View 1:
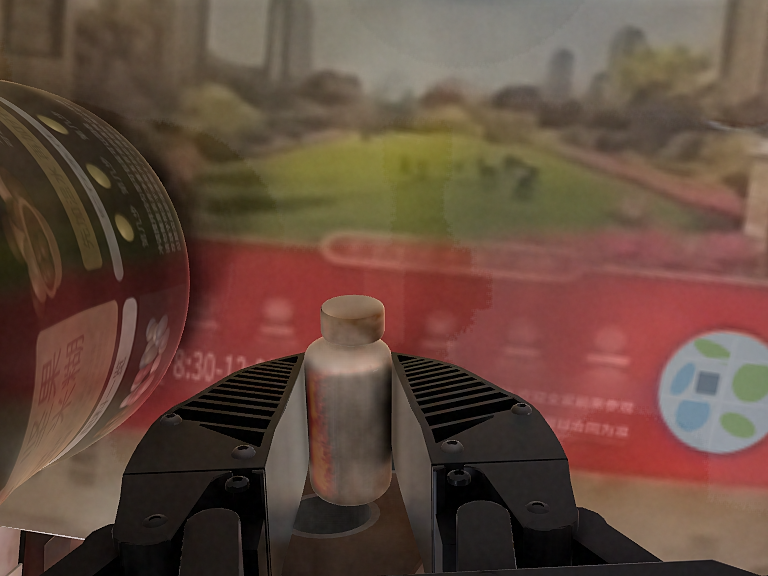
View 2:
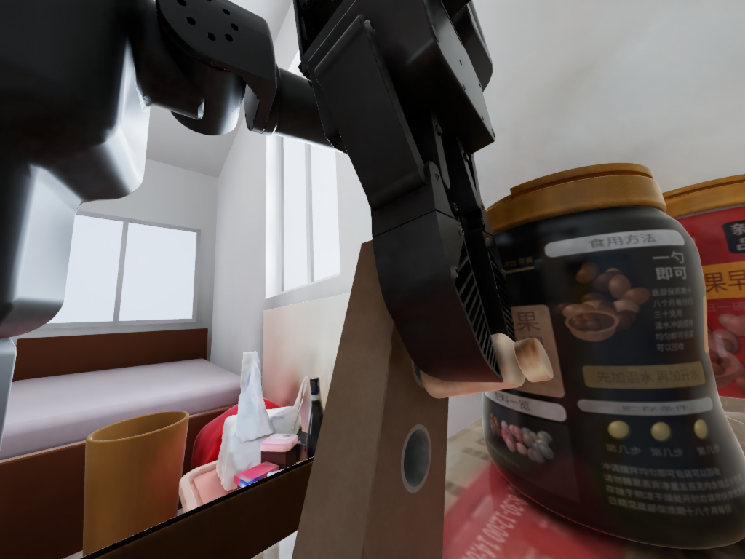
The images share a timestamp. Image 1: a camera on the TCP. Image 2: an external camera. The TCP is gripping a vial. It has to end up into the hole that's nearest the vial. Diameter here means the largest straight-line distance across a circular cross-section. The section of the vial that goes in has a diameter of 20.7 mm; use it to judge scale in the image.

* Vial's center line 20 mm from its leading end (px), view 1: (349, 415)
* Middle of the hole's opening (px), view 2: (425, 360)
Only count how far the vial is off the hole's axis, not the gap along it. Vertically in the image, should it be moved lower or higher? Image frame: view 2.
Higher
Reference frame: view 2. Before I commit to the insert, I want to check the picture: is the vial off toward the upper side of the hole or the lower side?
It's off toward the lower side in the picture.
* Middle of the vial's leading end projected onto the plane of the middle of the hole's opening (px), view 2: (420, 374)
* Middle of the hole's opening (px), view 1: (327, 513)
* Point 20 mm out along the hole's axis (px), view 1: (326, 435)
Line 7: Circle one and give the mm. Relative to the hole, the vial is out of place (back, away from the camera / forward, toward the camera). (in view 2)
Forward, toward the camera, 4.0 mm
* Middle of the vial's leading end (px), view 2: (431, 375)
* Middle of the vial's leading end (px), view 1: (350, 483)
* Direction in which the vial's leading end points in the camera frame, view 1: [0.00, 0.93, 0.37]
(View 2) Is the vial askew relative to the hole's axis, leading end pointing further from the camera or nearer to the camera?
Further
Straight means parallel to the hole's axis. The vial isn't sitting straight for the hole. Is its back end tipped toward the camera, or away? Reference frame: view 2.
Toward
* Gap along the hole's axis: 5.6 mm
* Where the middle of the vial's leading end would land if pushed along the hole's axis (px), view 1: (351, 503)
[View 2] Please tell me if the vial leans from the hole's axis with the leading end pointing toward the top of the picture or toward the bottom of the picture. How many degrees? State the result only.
14° down
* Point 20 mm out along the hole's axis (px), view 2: (463, 362)
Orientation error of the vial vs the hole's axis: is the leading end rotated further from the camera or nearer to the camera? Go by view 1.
Further
